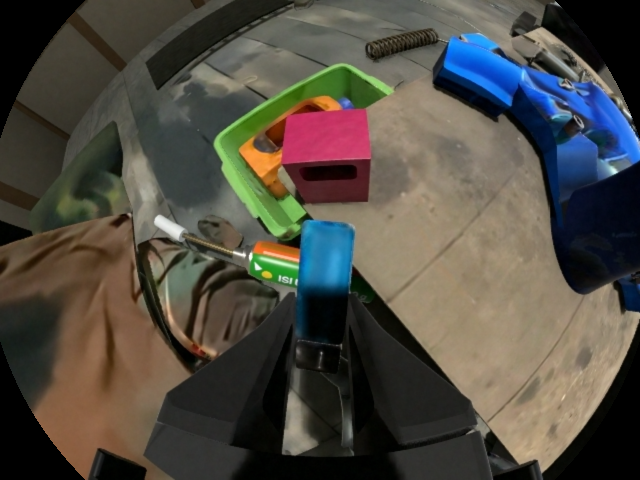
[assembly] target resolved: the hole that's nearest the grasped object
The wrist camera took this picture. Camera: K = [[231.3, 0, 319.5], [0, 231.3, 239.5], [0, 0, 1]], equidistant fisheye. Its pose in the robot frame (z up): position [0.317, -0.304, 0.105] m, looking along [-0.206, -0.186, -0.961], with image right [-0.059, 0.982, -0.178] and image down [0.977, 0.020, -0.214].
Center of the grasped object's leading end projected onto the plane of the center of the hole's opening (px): (330, 170)
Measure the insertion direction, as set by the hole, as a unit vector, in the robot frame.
[-1.00, -0.03, 0.00]
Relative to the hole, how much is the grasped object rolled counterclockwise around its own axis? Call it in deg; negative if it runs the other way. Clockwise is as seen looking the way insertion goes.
-1.1
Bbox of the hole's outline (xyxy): [297, 164, 357, 181]
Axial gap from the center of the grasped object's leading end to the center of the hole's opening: 28.1 mm
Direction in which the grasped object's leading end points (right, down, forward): [0.09, -1.00, -0.01]
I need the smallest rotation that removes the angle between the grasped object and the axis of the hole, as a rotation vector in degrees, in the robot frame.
[0, -12, 6]
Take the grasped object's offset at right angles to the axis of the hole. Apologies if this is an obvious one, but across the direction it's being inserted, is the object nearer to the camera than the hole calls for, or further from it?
nearer
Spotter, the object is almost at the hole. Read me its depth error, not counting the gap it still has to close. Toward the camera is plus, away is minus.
+3.7 mm
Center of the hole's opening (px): (328, 173)
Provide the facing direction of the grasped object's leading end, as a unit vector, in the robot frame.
[-0.98, 0.07, 0.21]
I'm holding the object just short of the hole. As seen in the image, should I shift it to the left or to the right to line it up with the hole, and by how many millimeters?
To the left, 0.9 mm
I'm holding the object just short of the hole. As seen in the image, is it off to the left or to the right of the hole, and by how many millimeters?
To the right, 0.9 mm
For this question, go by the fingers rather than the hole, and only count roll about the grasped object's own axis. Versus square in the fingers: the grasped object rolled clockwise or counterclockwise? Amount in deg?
8.3° counterclockwise
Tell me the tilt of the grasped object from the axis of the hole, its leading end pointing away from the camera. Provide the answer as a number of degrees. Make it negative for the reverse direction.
-12.8
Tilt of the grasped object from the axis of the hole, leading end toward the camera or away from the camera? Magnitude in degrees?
12.8° toward
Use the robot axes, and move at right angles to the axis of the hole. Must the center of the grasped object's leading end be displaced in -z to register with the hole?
Yes
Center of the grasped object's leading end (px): (329, 221)
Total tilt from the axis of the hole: 13.4°
